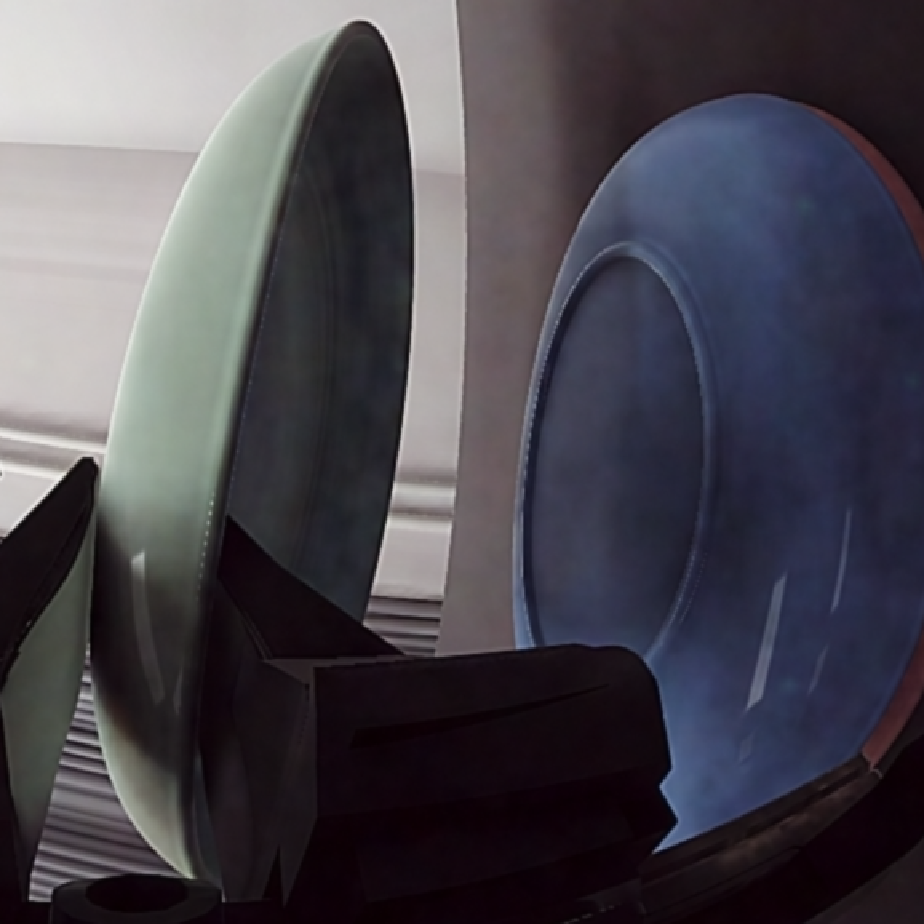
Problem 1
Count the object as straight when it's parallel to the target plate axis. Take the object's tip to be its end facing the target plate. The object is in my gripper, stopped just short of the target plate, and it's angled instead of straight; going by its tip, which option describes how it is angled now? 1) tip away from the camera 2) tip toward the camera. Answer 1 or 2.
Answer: 2

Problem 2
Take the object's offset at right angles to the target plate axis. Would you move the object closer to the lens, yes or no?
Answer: No

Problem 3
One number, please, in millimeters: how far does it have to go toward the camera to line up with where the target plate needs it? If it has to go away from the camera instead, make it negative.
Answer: -12 mm

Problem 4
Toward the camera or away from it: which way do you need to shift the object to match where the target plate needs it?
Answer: Away

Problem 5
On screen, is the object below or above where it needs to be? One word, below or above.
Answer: below

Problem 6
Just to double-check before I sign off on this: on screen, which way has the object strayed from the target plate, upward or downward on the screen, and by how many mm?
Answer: Downward, 1 mm

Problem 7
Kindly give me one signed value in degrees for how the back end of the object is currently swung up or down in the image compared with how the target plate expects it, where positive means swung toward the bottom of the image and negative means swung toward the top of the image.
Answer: -3°

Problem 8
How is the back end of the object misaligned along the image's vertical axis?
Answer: Tilted up
